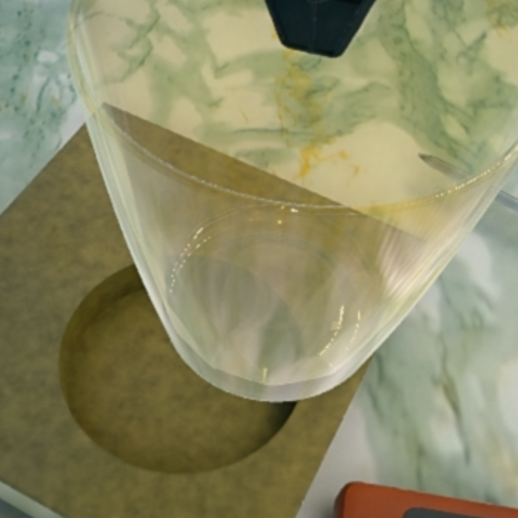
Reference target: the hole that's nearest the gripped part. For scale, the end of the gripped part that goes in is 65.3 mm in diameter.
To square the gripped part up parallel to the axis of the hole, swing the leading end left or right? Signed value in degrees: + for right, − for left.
-1.0
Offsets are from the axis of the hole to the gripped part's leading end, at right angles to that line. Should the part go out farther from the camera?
No
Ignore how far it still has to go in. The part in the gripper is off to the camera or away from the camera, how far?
Away from the camera, 17.7 mm.
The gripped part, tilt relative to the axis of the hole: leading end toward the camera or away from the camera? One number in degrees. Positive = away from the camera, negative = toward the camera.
0.0
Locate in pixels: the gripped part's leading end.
(271, 305)
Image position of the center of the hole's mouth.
(183, 354)
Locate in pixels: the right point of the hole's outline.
(305, 365)
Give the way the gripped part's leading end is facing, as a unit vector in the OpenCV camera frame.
[-0.04, 0.50, 0.86]
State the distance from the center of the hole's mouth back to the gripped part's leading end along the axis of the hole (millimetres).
0.7 mm
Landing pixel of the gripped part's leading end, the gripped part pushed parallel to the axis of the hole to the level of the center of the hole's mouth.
(271, 306)
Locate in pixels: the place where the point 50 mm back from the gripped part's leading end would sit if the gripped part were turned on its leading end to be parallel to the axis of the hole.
(293, 186)
